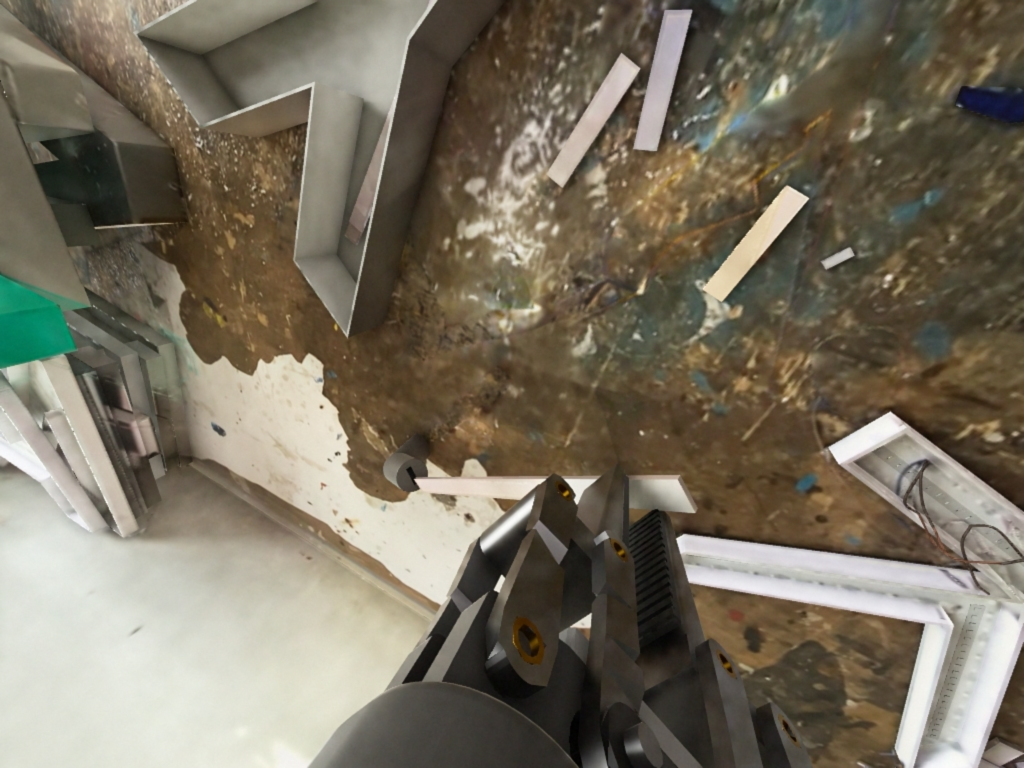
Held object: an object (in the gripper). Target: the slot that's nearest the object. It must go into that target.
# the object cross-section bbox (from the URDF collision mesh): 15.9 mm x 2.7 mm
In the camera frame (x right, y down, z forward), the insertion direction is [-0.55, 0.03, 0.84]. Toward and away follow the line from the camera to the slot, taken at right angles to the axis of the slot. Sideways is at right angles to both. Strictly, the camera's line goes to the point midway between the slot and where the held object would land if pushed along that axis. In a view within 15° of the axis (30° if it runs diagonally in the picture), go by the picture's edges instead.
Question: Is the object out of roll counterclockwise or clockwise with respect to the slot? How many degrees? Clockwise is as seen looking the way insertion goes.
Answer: Counterclockwise, 4°
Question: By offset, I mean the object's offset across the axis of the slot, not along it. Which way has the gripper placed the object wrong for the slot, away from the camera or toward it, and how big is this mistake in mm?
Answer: Away from the camera, 4.4 mm.
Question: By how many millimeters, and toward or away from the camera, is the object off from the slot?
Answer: 4.4 mm away from the camera.
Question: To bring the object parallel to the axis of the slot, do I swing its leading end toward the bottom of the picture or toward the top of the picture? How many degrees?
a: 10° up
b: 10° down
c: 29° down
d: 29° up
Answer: a
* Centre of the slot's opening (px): (412, 475)
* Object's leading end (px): (419, 484)
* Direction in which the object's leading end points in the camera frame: [-0.58, 0.20, 0.79]
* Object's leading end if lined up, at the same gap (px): (418, 478)
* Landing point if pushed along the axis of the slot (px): (413, 481)
